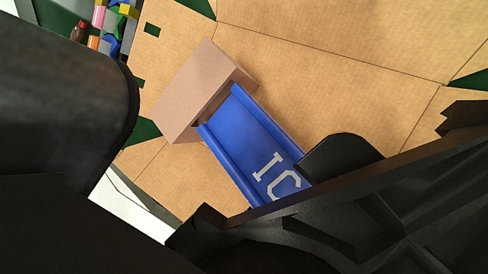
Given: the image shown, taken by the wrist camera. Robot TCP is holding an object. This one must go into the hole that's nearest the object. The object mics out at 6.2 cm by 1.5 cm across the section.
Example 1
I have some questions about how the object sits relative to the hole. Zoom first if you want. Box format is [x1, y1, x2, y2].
[190, 40, 360, 210]
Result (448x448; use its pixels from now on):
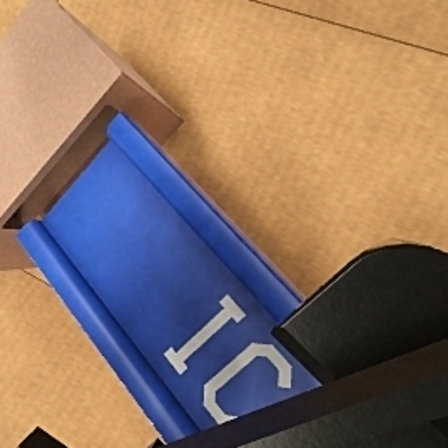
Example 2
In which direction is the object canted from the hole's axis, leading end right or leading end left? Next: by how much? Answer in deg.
1° right
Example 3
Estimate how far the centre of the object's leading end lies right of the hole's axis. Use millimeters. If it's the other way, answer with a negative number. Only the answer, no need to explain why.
1.8
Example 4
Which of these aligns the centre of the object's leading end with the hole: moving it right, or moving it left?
Left
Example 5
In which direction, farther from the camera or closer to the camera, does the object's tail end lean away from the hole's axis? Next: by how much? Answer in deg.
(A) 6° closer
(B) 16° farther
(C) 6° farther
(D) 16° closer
A
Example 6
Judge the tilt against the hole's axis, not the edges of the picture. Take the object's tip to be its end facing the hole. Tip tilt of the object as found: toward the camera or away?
As found, the tip is tilted 6° away from the camera.
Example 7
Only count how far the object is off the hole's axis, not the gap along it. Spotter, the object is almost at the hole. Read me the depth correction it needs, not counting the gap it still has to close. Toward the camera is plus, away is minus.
-2.3 mm
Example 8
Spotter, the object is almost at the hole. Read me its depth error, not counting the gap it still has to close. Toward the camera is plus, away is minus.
+2.3 mm
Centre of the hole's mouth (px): (62, 172)
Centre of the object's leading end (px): (76, 180)
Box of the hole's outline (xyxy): [0, 103, 125, 229]
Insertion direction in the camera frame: [-0.64, -0.73, 0.23]
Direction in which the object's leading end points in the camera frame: [-0.60, -0.72, 0.34]
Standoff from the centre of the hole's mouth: 7.5 mm
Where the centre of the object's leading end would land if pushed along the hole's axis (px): (64, 167)
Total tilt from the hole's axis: 7°
